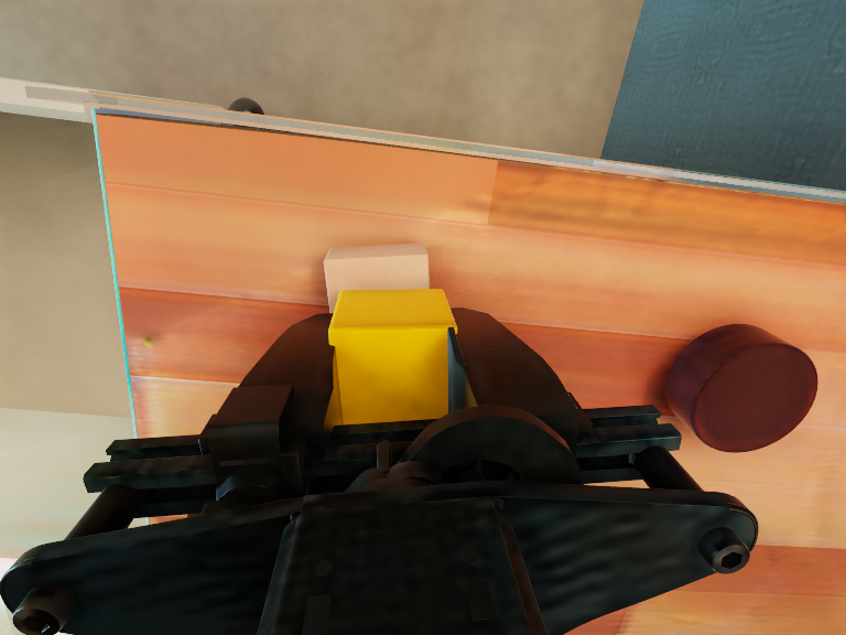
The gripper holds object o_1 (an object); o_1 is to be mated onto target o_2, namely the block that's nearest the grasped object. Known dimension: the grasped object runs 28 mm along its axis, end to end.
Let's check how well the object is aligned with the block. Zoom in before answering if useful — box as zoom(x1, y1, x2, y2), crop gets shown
zoom(240, 240, 500, 500)
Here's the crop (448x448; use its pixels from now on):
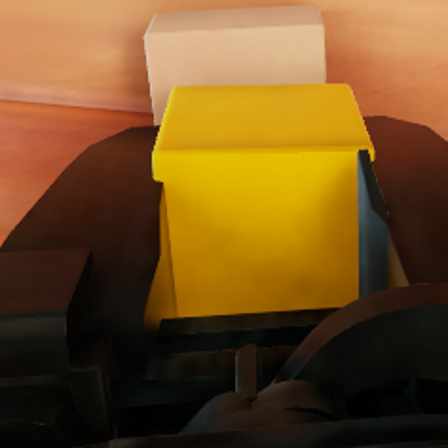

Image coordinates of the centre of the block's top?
(240, 113)

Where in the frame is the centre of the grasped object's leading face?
(263, 164)

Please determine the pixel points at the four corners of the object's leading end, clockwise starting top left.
(171, 84), (350, 81), (346, 238), (180, 242)

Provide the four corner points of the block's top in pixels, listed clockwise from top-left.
(141, 33), (325, 23), (331, 187), (162, 197)

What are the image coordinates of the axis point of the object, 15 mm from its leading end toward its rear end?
(264, 205)

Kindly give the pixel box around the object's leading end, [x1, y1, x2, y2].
[171, 81, 350, 242]

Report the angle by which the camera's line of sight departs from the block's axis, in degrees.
21°

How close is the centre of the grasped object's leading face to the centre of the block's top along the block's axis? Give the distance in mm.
2.0 mm

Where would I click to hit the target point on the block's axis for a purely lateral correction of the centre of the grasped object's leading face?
(240, 118)

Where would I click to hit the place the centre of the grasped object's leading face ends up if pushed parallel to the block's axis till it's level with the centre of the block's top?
(263, 159)

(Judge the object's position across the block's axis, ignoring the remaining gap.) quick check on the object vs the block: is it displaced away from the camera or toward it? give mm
away from the camera, 8.0 mm

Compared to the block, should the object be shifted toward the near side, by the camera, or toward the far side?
Toward the near side, 8.0 mm.

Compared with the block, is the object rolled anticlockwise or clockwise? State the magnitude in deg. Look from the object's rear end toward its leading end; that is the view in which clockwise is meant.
clockwise, 3°

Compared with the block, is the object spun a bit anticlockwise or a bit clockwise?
clockwise

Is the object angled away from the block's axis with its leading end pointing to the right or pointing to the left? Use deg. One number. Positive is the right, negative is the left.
-1

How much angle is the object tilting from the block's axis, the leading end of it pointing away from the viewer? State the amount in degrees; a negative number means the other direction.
+1

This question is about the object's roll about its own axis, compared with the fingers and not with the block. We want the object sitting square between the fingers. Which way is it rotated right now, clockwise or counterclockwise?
Right now it's rotated clockwise, by 2°.

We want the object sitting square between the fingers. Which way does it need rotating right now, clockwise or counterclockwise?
It needs rotating counterclockwise, by 2°.
